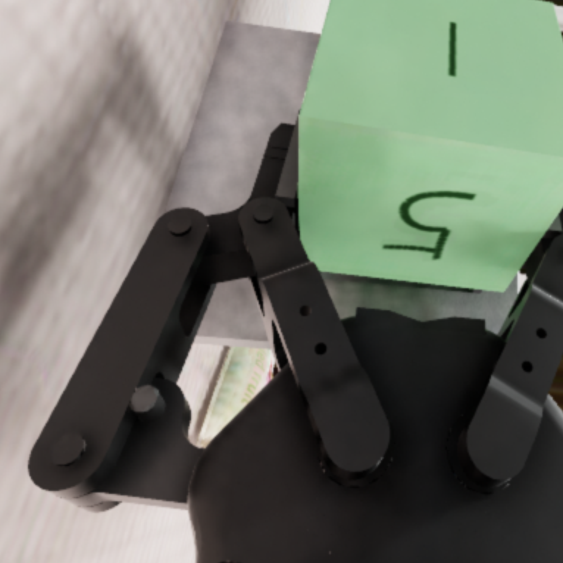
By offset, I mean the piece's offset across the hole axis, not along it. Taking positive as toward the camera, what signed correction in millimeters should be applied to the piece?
-4.0 mm

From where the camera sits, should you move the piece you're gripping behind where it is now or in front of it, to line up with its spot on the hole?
Behind

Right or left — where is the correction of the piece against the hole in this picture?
Left

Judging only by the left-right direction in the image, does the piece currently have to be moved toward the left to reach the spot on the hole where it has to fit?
Yes

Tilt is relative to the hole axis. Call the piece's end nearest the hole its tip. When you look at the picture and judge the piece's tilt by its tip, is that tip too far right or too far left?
The tip is too far left.

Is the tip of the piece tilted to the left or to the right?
The tip is tilted to the left.

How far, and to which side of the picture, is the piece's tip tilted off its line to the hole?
2° to the left

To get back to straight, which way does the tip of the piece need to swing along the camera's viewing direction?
Away from the camera
